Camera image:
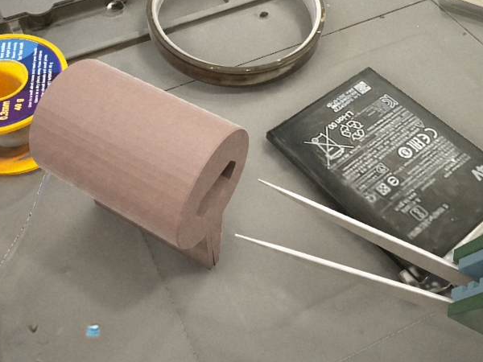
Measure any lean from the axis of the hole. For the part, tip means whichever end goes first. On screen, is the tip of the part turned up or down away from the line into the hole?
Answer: down
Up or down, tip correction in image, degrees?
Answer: Up 5°
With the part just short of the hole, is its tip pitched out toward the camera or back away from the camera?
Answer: Out toward the camera
